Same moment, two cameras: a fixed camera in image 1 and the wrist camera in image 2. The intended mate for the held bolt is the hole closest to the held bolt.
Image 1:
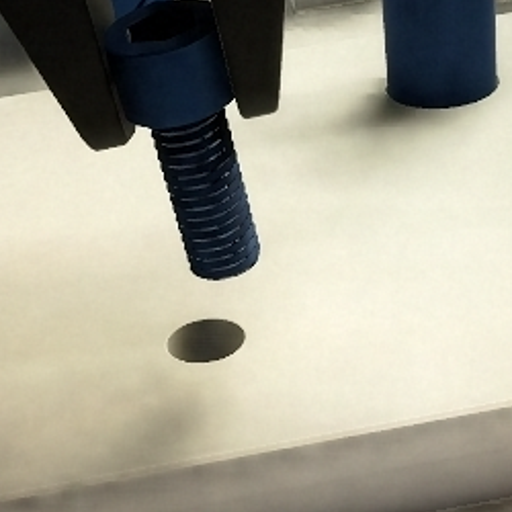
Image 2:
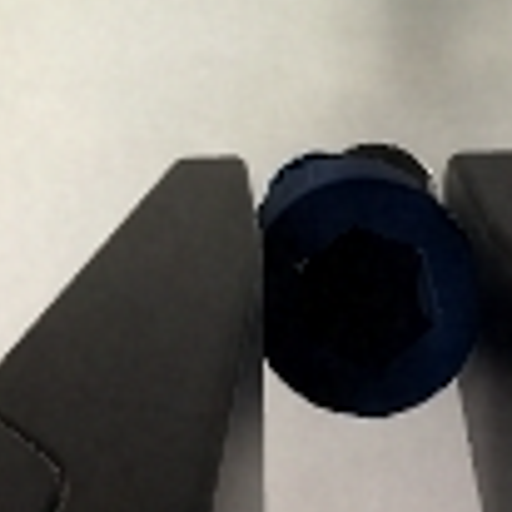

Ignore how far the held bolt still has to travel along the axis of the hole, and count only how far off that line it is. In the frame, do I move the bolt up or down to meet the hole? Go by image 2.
down

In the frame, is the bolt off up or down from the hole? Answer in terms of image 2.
up

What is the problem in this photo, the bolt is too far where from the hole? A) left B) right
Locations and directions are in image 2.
A

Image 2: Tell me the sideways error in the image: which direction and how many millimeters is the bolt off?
Left, 4 mm

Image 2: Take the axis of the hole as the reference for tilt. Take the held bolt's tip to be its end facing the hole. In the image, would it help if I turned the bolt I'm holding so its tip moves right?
Yes

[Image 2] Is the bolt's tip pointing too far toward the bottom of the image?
Yes

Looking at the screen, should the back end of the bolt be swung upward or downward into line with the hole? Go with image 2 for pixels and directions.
downward

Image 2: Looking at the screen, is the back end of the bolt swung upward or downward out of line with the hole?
upward
